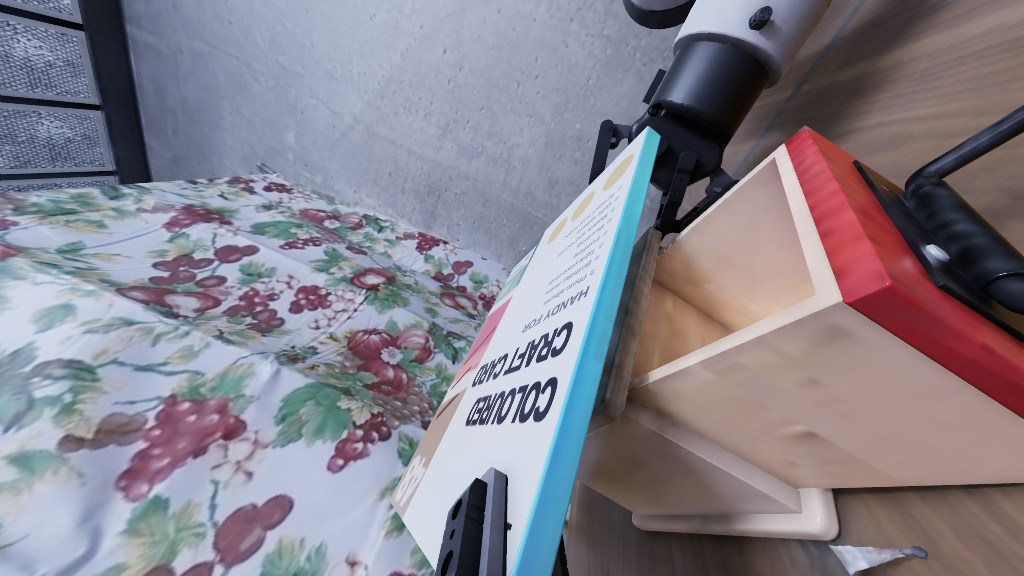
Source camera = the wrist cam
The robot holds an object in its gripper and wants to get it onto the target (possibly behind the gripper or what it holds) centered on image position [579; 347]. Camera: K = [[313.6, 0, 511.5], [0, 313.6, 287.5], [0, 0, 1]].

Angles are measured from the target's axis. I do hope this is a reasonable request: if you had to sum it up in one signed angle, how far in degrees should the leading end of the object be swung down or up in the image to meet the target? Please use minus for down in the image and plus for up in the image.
+4°
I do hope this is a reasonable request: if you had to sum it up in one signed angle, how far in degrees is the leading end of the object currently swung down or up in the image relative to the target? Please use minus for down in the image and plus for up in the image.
-4°
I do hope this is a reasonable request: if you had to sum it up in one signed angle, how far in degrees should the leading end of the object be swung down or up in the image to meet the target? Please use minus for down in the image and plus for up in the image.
+4°
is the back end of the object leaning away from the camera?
no
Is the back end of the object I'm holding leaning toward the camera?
Yes.
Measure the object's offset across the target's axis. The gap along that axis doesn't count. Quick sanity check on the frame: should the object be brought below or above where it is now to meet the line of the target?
Above
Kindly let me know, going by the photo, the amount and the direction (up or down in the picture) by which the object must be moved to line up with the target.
Up, 8.2 mm
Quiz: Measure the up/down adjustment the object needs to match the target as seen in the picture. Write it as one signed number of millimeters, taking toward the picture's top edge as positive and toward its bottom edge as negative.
+8.2 mm
